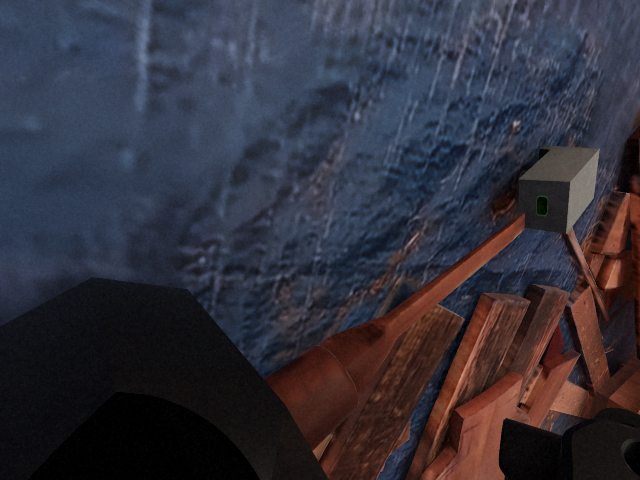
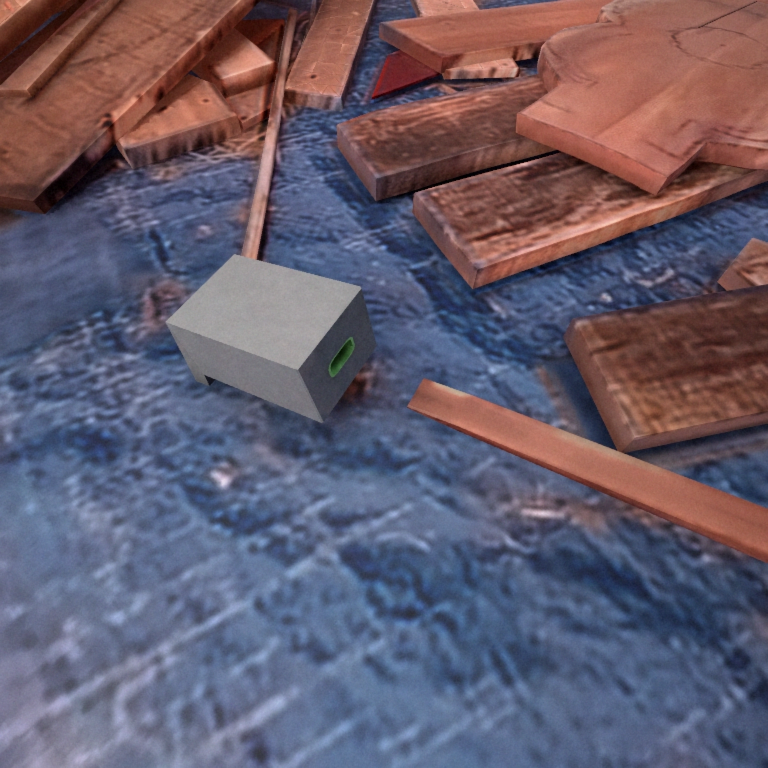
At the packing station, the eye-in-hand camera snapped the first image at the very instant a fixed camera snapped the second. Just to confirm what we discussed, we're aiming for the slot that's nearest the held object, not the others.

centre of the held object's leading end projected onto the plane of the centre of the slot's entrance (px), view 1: (542, 200)
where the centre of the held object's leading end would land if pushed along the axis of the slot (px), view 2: (335, 364)
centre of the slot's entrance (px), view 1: (542, 205)
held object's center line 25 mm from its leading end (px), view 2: (503, 429)
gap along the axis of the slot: 26.4 mm

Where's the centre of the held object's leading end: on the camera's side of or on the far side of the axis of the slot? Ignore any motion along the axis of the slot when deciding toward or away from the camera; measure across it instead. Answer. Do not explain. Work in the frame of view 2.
camera's side

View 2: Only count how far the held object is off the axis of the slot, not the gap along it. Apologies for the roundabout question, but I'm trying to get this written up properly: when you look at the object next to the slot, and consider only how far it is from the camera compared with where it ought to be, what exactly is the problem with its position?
It's too close to the camera

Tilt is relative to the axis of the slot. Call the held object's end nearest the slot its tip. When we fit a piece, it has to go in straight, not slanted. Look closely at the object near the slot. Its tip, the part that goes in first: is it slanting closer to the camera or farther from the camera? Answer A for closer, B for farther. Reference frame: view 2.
A

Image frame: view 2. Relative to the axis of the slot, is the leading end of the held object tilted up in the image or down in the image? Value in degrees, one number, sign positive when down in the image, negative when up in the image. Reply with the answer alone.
-4

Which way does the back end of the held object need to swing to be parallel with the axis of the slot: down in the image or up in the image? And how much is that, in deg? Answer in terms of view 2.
4° up
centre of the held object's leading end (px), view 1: (524, 221)
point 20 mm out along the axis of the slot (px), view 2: (401, 376)
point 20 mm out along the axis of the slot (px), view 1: (528, 221)
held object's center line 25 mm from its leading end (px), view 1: (496, 242)
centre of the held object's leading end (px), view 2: (415, 392)
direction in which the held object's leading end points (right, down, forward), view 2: [-0.88, -0.37, 0.29]
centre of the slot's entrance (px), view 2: (341, 357)
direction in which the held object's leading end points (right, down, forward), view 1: [0.81, -0.46, 0.36]

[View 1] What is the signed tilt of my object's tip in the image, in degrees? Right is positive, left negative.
7°

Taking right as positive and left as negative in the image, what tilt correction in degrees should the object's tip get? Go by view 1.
-7°
